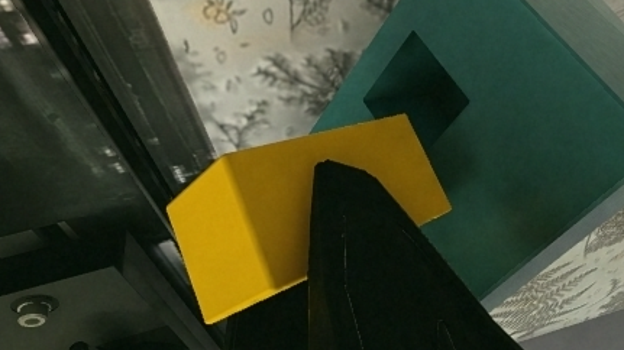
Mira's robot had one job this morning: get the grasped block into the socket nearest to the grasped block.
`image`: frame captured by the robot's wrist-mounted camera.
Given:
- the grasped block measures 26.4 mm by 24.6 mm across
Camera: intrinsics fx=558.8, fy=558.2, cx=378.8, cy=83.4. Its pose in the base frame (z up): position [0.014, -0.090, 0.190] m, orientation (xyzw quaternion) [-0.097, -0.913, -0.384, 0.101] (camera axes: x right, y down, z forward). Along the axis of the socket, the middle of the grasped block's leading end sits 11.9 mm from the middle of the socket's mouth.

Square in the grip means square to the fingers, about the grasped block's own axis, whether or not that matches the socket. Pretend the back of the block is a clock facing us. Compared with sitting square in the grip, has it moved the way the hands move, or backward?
It has moved the way the hands move, 3°.
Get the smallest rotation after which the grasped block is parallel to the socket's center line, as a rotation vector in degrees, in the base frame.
[3, 3, -1]
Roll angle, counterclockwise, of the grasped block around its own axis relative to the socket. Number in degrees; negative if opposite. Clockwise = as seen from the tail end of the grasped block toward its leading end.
-15
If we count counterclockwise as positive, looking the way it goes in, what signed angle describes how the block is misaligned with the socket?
-15°
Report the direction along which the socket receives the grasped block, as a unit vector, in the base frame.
[-0.76, 0.56, -0.33]
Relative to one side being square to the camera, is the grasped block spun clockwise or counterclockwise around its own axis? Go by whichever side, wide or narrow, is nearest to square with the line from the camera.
counterclockwise
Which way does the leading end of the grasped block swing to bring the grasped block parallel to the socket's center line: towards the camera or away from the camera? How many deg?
towards, 1°
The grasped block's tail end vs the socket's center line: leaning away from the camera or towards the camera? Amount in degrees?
towards, 1°
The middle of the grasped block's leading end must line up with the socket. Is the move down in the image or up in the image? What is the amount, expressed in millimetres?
up, 19.4 mm
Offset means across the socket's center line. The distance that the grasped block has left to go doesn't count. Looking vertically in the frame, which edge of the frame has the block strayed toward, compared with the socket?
The bottom edge
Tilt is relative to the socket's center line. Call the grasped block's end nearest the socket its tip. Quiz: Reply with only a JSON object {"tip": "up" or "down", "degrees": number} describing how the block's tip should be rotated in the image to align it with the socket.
{"tip": "down", "degrees": 4}
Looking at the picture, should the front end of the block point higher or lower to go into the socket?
lower
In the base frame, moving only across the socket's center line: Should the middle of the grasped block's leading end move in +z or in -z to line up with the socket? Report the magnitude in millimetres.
-z, 15.6 mm
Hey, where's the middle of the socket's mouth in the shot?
x=411, y=100
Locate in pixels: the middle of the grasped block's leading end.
x=394, y=180
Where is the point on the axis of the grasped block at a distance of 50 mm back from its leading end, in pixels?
x=213, y=244
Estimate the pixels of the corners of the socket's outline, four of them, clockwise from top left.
x=413, y=29, x=470, y=101, x=410, y=171, x=362, y=99
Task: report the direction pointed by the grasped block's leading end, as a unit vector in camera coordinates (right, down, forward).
[0.67, -0.10, 0.73]
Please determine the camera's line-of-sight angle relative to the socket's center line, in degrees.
41°
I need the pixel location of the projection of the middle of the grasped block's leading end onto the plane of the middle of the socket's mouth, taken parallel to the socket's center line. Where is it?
x=425, y=173
